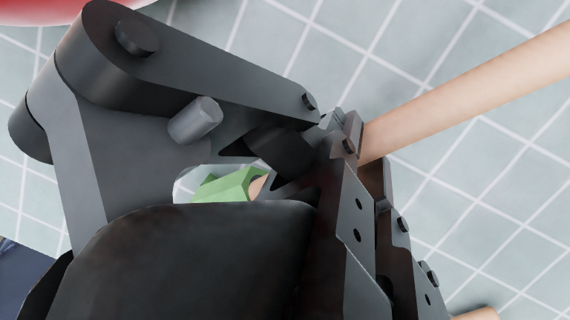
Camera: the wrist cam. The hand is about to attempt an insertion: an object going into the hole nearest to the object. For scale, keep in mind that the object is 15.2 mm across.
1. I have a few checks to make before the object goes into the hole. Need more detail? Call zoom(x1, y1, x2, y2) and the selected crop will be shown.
zoom(200, 150, 300, 250)
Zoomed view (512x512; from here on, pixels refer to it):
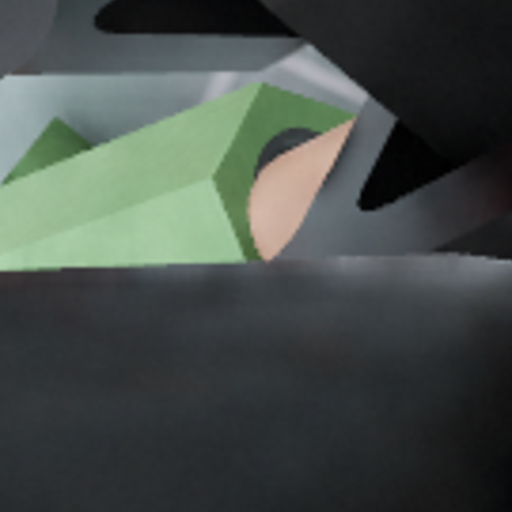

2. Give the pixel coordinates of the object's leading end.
[289, 231]

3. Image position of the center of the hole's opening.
[313, 206]

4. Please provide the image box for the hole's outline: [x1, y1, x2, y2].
[262, 138, 362, 276]

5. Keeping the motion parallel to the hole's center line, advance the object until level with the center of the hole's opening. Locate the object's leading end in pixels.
[259, 241]

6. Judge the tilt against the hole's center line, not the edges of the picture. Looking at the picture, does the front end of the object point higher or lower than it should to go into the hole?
lower

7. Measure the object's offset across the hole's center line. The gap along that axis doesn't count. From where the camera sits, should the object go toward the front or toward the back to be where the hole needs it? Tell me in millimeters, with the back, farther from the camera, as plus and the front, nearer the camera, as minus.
+10.0 mm

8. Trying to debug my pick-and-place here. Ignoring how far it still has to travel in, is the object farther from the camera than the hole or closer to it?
Closer

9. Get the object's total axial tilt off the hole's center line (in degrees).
5.4
